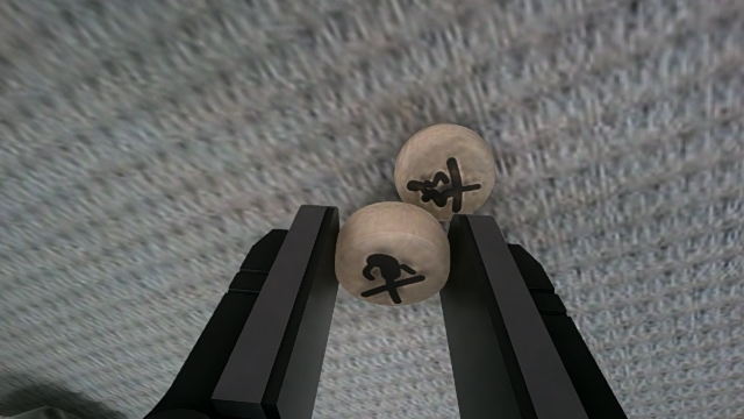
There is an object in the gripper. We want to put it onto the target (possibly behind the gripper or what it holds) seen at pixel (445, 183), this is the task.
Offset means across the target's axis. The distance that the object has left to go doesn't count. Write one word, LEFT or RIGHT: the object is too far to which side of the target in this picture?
LEFT
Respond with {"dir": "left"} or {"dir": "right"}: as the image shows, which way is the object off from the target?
{"dir": "left"}
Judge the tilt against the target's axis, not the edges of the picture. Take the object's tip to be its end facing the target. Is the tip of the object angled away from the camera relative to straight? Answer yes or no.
no
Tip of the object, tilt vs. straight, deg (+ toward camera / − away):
10°
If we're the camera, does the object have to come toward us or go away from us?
toward us
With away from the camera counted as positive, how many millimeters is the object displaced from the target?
6.6 mm
